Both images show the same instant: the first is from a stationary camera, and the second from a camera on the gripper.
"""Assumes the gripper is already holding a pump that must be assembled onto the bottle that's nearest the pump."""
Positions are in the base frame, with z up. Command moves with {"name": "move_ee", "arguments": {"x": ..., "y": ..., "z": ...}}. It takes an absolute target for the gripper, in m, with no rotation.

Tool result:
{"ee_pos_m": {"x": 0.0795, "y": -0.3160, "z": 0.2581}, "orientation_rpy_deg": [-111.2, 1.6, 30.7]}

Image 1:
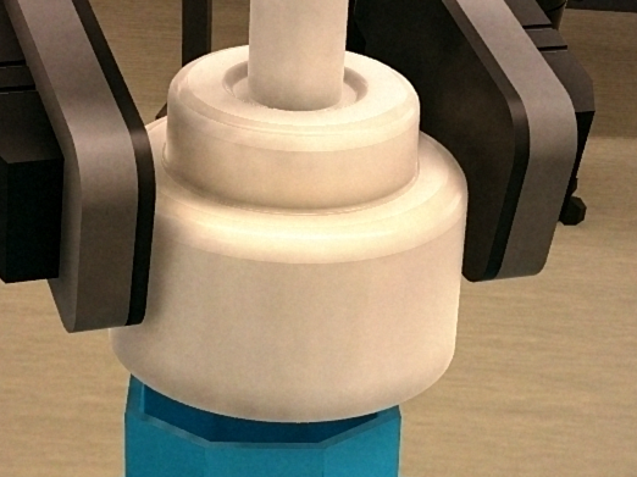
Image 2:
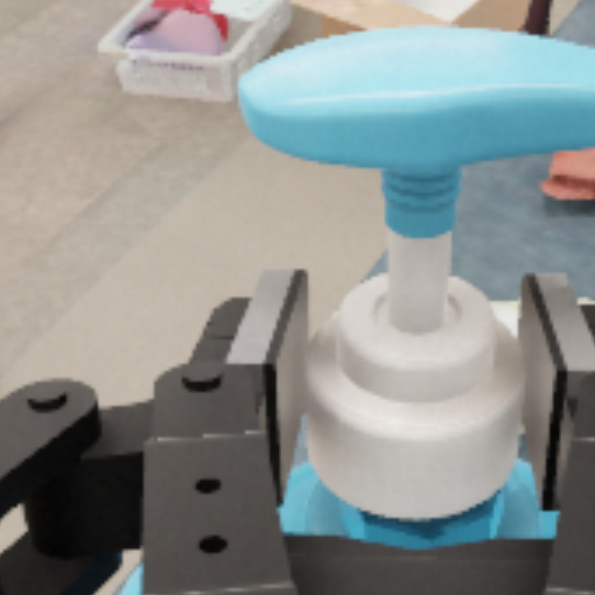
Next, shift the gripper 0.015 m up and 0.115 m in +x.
{"name": "move_ee", "arguments": {"x": 0.1945, "y": -0.3160, "z": 0.2731}}
